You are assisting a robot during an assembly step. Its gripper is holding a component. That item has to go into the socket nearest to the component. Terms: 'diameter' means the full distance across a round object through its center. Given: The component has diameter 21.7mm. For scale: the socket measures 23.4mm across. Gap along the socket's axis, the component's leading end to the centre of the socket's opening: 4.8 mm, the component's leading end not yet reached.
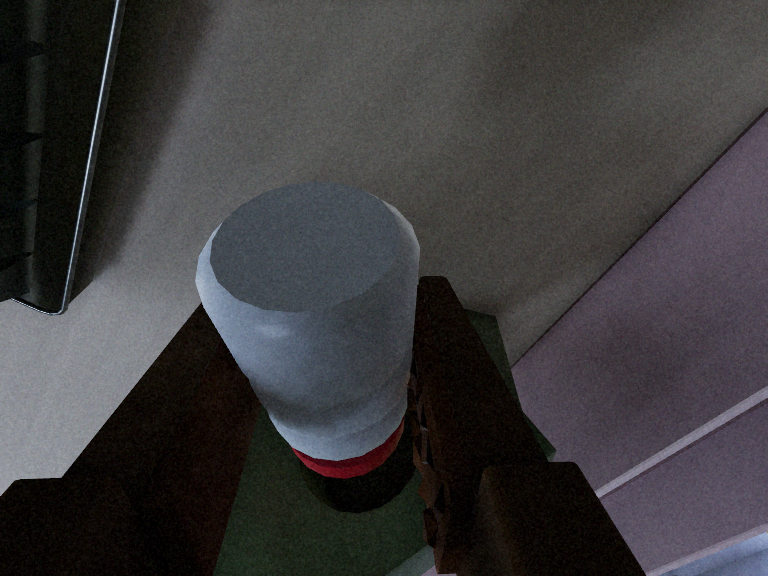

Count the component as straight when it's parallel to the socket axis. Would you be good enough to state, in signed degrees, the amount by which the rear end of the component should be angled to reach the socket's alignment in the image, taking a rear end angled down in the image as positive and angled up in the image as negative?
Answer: +2°

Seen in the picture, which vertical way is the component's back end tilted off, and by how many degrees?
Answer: Up, 2°

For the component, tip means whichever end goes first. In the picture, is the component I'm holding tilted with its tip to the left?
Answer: Yes

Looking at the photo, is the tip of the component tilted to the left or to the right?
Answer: To the left.

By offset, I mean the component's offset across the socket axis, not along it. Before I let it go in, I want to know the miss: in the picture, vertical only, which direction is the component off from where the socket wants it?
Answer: Up

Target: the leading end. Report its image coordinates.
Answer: [346, 417]

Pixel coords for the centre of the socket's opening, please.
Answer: [358, 440]

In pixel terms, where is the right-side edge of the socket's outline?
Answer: [422, 436]

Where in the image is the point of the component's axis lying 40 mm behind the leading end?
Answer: [312, 265]

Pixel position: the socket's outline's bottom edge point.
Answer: [355, 513]

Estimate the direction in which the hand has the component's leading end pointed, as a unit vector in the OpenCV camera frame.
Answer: [0.02, 0.64, 0.76]

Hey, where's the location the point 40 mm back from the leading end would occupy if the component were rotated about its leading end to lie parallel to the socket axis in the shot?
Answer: [235, 279]

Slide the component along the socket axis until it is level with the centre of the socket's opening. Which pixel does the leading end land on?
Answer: [354, 426]

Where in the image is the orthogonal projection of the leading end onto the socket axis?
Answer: [351, 432]
